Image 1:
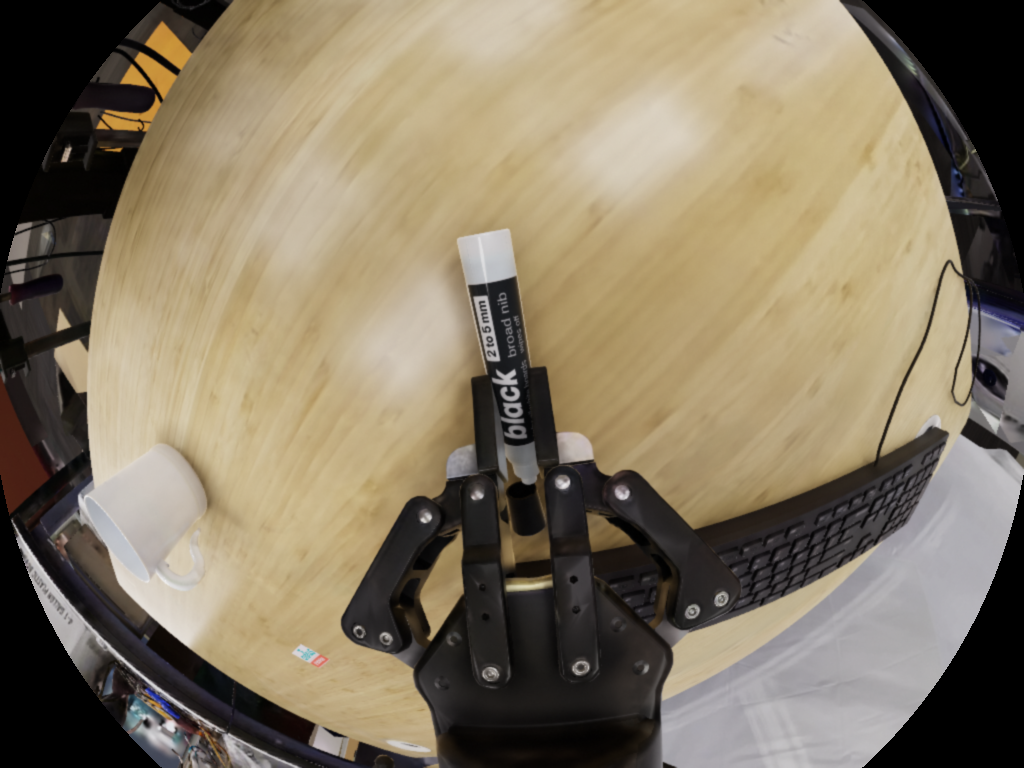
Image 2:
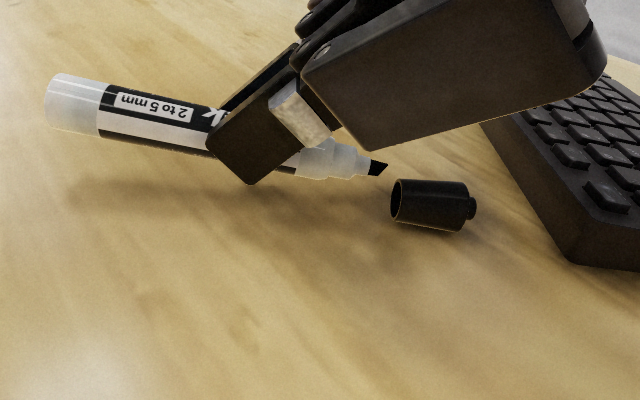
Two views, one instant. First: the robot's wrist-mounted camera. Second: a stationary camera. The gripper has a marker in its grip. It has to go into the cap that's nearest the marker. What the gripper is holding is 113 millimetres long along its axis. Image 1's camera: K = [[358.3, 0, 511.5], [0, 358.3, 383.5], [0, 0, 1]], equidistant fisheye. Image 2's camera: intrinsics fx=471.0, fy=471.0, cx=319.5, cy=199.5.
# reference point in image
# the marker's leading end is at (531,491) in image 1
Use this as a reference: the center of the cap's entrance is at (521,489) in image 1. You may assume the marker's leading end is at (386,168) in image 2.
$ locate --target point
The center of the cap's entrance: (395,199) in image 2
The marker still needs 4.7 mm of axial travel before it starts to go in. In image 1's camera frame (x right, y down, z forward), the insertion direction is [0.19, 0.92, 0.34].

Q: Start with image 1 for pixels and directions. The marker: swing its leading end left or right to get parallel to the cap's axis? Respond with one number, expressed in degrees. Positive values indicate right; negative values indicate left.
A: 1

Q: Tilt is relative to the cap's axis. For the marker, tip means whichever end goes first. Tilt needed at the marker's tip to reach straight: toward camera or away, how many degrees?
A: Toward, 5°

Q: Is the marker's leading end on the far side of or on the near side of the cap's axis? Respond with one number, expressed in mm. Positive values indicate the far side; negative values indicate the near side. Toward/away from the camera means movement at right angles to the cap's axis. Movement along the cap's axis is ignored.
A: -9.6
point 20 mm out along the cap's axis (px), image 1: (513,456)
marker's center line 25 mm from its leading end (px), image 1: (523,448)
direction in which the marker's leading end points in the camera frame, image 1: [0.17, 0.89, 0.42]
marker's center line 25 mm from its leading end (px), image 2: (318,153)
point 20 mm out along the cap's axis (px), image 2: (340,193)
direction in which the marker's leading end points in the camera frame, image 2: [0.97, 0.19, 0.13]
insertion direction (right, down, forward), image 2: [0.99, 0.12, 0.11]
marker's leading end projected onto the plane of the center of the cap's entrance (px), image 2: (399,169)
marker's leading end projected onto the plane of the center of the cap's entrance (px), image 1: (533,499)

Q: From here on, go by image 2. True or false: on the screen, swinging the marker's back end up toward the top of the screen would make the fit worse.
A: True
